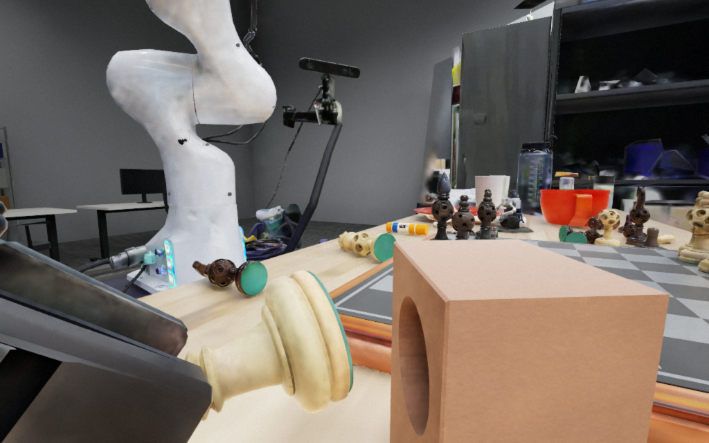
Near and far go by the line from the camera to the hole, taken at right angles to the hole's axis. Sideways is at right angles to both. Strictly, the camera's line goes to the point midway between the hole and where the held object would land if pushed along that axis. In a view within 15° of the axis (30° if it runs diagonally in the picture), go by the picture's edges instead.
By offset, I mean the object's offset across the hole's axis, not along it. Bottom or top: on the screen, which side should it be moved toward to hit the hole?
bottom

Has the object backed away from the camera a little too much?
No

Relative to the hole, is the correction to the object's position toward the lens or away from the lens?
Away from the lens

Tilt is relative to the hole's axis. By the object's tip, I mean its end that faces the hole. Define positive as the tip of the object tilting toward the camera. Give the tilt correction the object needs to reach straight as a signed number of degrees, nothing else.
17

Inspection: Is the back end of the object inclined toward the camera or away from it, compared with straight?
The back end is inclined 17° toward the camera.

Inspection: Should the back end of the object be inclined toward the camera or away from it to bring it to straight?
The back end should be inclined 17° away from the camera.

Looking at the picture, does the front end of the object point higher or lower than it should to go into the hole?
higher
